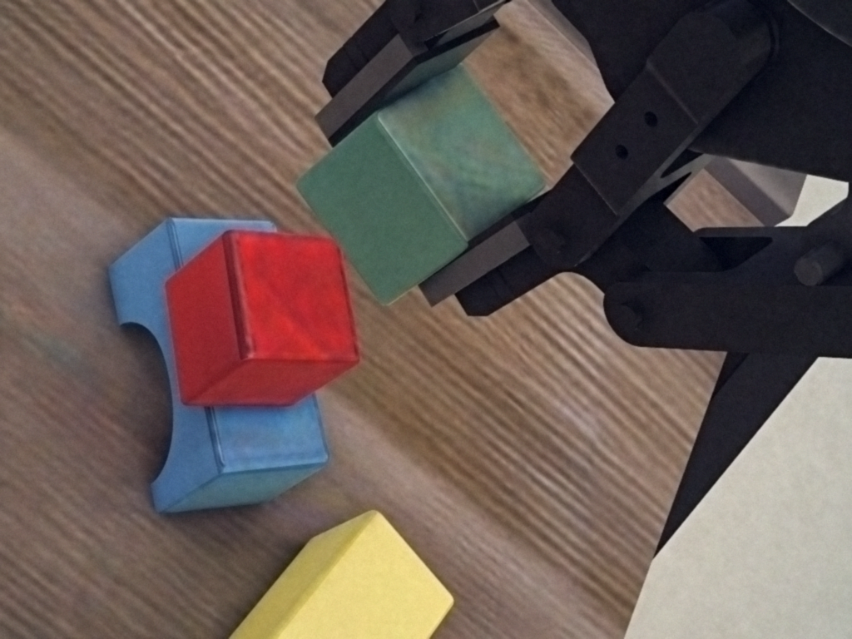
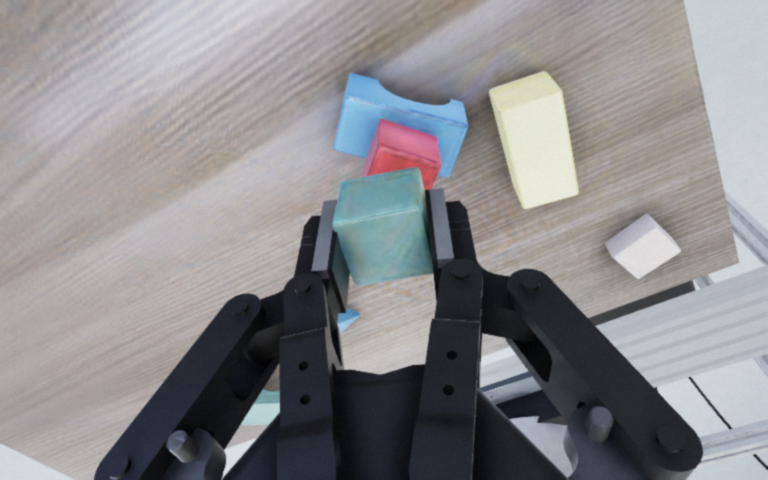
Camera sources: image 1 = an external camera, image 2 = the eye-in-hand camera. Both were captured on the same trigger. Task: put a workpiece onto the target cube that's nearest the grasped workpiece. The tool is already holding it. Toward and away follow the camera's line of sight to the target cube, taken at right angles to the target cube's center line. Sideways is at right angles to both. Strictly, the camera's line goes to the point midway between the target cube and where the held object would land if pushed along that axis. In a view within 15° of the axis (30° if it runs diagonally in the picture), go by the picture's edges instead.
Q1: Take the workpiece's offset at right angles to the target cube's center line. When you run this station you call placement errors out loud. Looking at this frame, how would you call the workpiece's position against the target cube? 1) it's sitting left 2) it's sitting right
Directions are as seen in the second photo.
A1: 1

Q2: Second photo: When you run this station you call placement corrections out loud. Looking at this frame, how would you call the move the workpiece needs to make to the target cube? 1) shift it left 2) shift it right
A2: 2

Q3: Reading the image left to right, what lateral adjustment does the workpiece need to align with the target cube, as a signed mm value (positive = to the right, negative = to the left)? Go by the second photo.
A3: +5 mm

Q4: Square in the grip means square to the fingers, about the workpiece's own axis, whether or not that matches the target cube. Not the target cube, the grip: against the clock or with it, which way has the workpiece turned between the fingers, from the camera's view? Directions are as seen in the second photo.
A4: against

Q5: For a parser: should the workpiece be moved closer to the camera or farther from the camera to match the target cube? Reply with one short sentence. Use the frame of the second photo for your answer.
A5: It should be moved farther from the camera.

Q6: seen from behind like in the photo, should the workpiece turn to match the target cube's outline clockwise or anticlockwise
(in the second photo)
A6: clockwise

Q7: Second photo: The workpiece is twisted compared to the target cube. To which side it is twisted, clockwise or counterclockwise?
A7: Counterclockwise

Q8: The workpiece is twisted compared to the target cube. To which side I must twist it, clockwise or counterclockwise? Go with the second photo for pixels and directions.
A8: Clockwise
